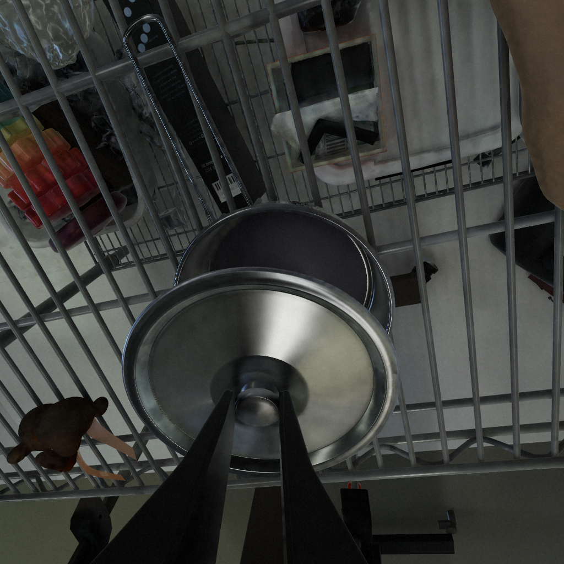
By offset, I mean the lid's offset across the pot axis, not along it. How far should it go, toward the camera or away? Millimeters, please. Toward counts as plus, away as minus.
+9 mm
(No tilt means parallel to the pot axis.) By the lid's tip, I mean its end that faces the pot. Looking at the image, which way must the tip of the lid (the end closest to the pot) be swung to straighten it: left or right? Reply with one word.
right
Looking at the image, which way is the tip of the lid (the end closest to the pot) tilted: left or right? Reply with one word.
left
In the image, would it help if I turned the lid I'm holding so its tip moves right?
Yes
